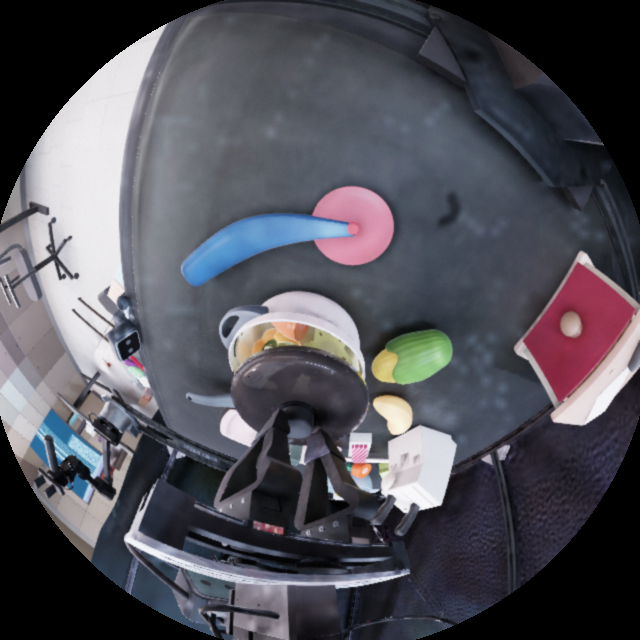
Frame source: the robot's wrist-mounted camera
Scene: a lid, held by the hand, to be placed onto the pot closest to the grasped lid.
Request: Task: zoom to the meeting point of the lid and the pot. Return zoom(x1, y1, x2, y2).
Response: zoom(200, 230, 500, 530)
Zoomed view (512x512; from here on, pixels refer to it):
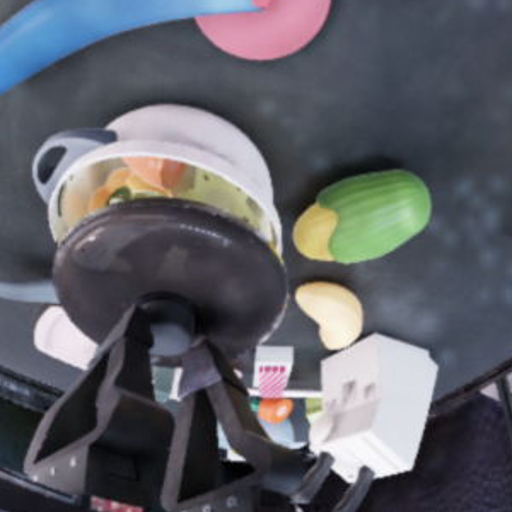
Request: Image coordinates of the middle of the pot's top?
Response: (160, 250)
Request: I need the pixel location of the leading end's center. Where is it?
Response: (169, 293)
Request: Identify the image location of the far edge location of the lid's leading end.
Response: (154, 355)
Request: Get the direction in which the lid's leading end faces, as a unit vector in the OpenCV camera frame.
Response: [0.03, -0.45, 0.89]
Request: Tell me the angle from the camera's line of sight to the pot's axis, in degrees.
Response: 52
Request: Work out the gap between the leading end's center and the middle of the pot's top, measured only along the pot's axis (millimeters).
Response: 14.7
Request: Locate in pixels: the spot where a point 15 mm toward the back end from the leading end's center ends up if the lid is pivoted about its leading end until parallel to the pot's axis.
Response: (163, 319)
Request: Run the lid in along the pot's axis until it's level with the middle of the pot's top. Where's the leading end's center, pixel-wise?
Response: (174, 269)
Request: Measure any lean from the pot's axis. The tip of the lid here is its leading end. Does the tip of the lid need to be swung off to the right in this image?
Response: Yes.
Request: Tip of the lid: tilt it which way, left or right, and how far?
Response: 3° to the right
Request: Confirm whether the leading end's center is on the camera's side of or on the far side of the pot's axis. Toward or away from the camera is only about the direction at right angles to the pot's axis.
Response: far side
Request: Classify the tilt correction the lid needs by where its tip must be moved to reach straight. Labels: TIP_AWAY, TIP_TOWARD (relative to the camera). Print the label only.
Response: TIP_TOWARD
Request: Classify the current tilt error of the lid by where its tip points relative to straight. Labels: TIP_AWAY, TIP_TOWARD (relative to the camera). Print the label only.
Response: TIP_AWAY
